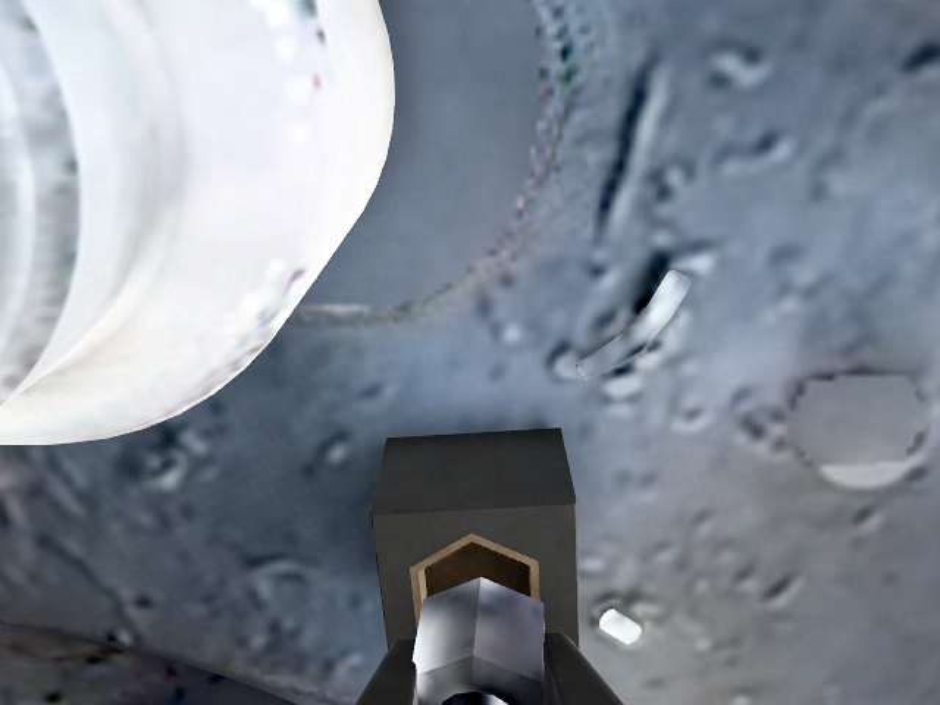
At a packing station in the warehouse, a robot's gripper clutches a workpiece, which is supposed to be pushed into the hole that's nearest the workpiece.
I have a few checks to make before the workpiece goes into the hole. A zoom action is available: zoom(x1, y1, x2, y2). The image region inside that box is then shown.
zoom(390, 335, 760, 705)
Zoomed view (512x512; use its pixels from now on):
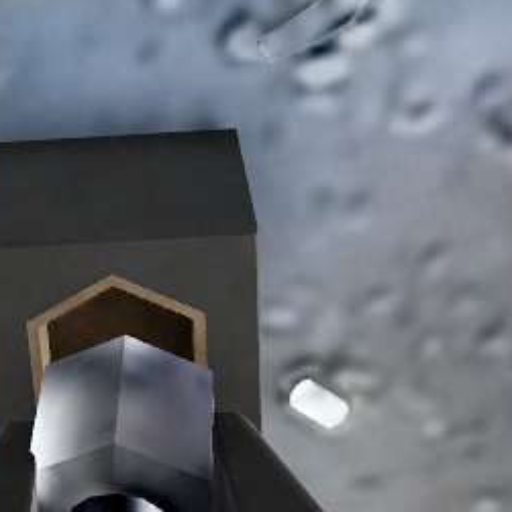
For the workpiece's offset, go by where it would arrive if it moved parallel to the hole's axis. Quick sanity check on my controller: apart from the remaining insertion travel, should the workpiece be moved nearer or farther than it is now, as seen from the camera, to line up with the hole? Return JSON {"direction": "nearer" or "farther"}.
{"direction": "farther"}
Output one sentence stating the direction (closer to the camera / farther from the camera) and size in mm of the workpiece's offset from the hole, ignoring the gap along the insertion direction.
The workpiece is 8 mm closer to the camera.
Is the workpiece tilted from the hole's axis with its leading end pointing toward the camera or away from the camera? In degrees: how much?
toward, 13 deg
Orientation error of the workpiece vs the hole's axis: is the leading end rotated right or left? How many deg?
right, 5 deg
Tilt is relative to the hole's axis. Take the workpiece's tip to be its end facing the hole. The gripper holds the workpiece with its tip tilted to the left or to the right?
The tip is tilted to the right.
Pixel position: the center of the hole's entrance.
(118, 360)
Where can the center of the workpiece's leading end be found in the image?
(130, 399)
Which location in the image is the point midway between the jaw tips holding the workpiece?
(125, 469)
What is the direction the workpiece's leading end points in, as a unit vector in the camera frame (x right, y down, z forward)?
[0.09, -0.55, 0.83]
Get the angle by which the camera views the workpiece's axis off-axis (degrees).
52 deg
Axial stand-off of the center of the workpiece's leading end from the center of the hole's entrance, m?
0.016 m
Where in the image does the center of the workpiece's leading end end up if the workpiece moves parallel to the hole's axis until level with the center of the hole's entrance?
(128, 296)
